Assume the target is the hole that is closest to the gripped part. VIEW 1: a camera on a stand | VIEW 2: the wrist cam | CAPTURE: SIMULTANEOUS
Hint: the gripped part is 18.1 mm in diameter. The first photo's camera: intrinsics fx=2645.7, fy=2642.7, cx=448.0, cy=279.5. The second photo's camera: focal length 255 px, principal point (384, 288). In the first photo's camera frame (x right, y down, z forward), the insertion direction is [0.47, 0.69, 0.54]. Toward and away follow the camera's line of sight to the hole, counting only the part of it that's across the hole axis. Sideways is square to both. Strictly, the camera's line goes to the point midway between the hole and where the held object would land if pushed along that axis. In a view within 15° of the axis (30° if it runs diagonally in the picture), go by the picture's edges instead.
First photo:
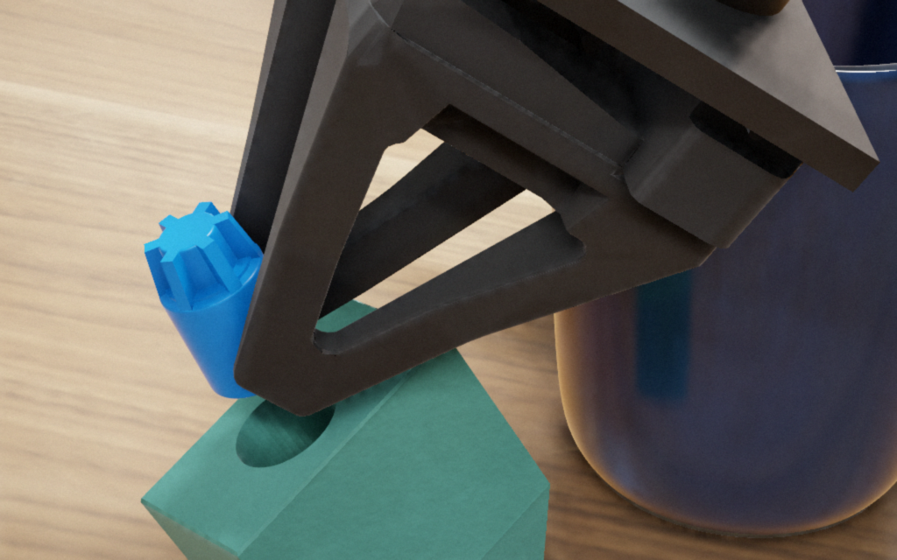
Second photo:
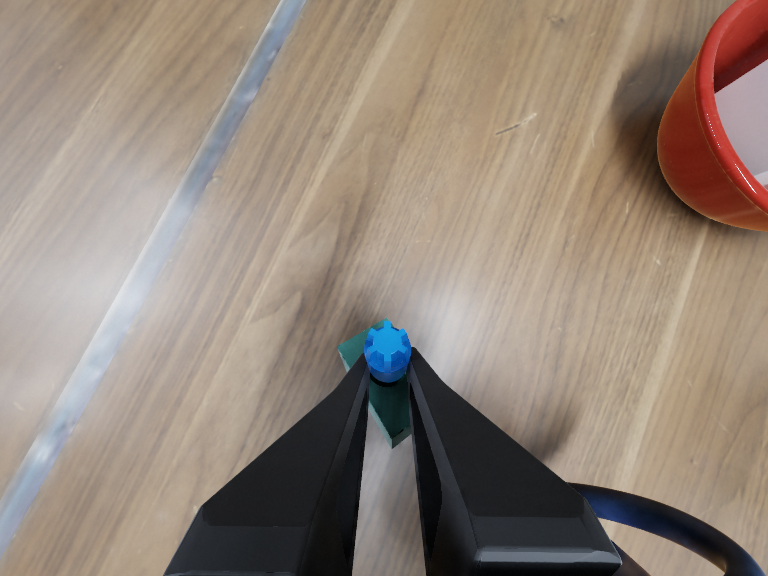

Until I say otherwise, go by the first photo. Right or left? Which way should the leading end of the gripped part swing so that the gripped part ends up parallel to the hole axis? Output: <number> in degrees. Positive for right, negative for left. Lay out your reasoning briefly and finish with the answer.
Leading end at (259, 362)
20 mm back along its center line: (208, 272)
If it were straight, that would be at (195, 278)
The difference has a component of 14.2 px right
At about 6.23 px/mm, that's 14.2 / 6.23 = 2.3 mm
Its rear end leans asin(2.3 / 20) = 7° that way, so its leading end points left
Final answer: 7

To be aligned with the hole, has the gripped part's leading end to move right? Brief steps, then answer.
Leading end at (259, 362), hole at (285, 423)
Gap along the axis ≈ 12.9 mm
Pushed straight in, it lands at (298, 414)
Its miss has a component of 15.6 px right
Scale that way ≈ 5.98 px/mm
Offset = 15.6 / 5.98 = 2.6 mm
Final answer: no
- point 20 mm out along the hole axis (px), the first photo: (224, 342)
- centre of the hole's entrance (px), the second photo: (386, 367)
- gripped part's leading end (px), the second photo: (387, 362)
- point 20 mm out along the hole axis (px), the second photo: (386, 350)
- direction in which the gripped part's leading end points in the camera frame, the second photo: [0.02, 0.52, 0.86]
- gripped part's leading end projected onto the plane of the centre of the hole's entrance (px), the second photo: (388, 372)

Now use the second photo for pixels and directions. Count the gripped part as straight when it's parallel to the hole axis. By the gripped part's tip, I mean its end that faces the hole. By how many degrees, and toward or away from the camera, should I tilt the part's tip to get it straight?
7 degrees, toward the camera.

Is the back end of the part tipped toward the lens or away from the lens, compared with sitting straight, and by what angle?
Toward the lens, 7°
